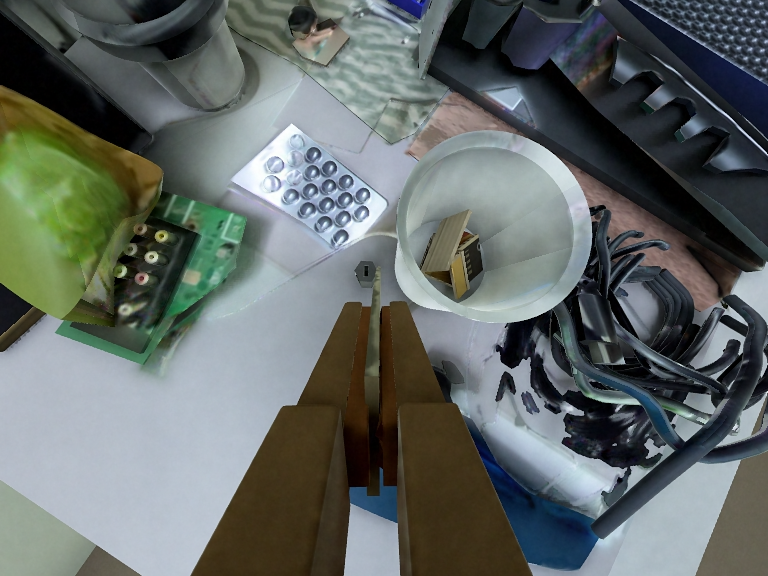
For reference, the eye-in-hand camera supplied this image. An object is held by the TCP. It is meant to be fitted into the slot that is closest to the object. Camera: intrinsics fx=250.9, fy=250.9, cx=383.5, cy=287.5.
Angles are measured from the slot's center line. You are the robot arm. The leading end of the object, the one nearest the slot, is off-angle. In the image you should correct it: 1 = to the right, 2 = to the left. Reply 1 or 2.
2
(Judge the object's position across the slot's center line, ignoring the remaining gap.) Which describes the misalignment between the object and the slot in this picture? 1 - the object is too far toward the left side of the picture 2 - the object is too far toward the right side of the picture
2
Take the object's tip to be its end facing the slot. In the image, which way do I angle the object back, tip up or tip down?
Tip down
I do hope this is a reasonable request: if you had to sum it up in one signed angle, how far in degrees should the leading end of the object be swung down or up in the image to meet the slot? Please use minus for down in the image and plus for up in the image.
-23°
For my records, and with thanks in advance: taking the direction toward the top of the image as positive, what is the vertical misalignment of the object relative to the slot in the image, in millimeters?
-2 mm
